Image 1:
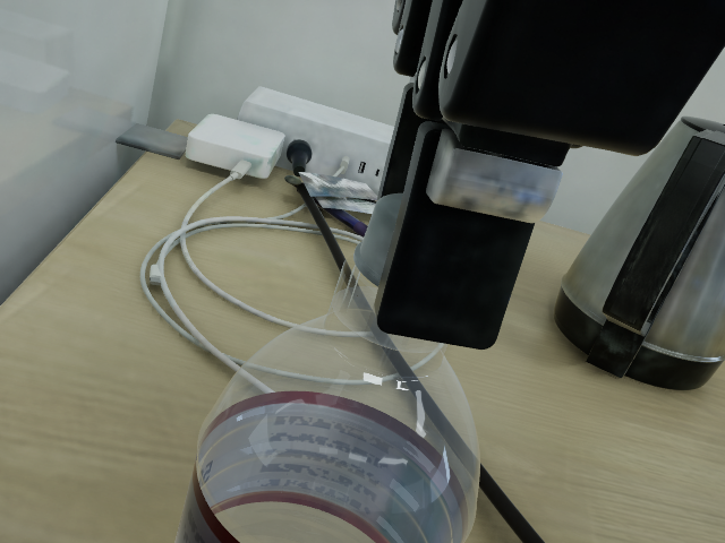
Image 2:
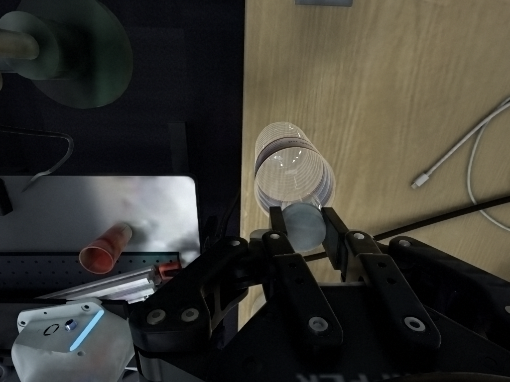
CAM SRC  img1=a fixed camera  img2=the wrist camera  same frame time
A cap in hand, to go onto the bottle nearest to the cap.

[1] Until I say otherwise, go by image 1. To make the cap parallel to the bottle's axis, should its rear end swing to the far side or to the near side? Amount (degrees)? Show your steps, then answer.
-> Leading end at (424, 276)
10 mm back along its center line: (440, 230)
If it were straight, that would be at (440, 231)
The difference has a component of 0.2 px to the far side
At about 1.72 px/mm, that's 0.2 / 1.72 = 0.1 mm
Its rear end leans asin(0.1 / 10) = 1° that way, so its leading end points to the near side
Answer: 1 degree to the near side
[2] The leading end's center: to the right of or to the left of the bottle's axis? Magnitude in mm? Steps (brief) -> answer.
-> Leading end at (424, 276), bottle at (403, 280)
Gap along the axis ≈ 3.0 mm
Pushed straight on, it lands at (419, 289)
Its miss has a component of 17.9 px right
Scale that way ≈ 5.04 px/mm
Offset = 17.9 / 5.04 = 3.6 mm
Answer: 3.6 mm right
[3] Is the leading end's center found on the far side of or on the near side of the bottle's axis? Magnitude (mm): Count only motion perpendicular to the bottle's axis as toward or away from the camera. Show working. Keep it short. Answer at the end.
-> Image 1: leading end at (424, 276), bottle at (403, 280)
Image 2: leading end at (300, 223), bottle at (303, 216)
Let g be the gap along the axis, d the offset away from image 1's camera, and s the offset to the right in image 1
s ≈ 3.6 mm
In image 1 it looks 2.1 mm out along the axis: 0.92 g + 0.4 d - 0.01 s = 2.1
In image 2 it looks -3.3 mm across the axis (right is positive): 0.83 d - 0.56 s = -3.3
Solving: g = 3.0 mm, d = -1.5 mm
Answer: 1.5 mm to the near side
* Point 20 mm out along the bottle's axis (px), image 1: (435, 189)
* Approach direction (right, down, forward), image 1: [-0.28, 0.87, 0.40]
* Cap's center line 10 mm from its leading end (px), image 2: (303, 231)
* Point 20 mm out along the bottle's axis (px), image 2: (309, 233)
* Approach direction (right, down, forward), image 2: [0.01, -0.39, 0.92]
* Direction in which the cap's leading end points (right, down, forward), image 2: [0.00, -0.39, 0.92]
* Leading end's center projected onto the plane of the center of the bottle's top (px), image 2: (299, 220)
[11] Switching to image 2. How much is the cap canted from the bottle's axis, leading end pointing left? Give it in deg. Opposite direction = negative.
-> 1
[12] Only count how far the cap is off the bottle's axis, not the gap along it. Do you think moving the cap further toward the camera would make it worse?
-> No
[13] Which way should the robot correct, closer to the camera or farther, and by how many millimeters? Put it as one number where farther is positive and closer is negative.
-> -2.1 mm
